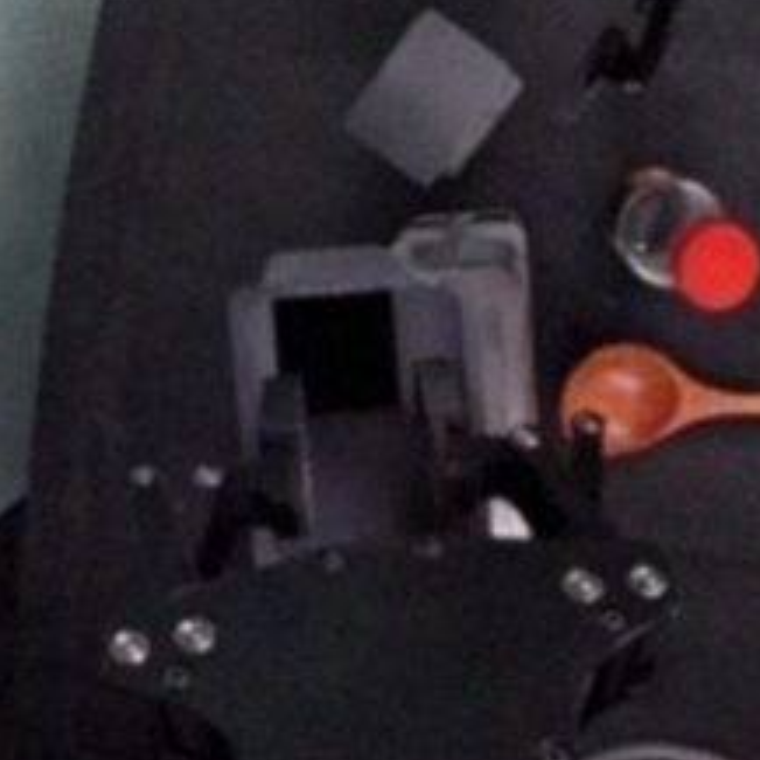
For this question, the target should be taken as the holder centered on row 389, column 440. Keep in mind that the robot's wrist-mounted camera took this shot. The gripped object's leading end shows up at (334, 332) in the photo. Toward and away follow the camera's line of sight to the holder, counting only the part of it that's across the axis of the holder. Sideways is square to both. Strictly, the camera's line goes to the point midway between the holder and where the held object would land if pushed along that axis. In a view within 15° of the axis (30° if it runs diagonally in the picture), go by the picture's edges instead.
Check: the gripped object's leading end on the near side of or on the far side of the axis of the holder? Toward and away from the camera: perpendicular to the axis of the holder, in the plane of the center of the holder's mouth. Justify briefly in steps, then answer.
Leading end at (334, 332), holder at (440, 389)
Gap along the axis ≈ 13.0 mm
Pushed straight in, it lands at (342, 323)
Its miss has a component of 13.2 px to the near side
Scale that way ≈ 2.65 px/mm
Offset = 13.2 / 2.65 = 5.0 mm
Answer: near side

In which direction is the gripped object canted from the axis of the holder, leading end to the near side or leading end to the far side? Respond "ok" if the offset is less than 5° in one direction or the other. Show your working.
Leading end at (334, 332)
50 mm back along its center line: (343, 362)
If it were straight, that would be at (297, 374)
The difference has a component of 30.5 px to the near side
At about 3.23 px/mm, that's 30.5 / 3.23 = 9.4 mm
Its tail end leans asin(9.4 / 50) = 11° that way, so its leading end points to the far side
Answer: far side

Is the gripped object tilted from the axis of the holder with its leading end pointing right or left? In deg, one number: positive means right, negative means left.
-11
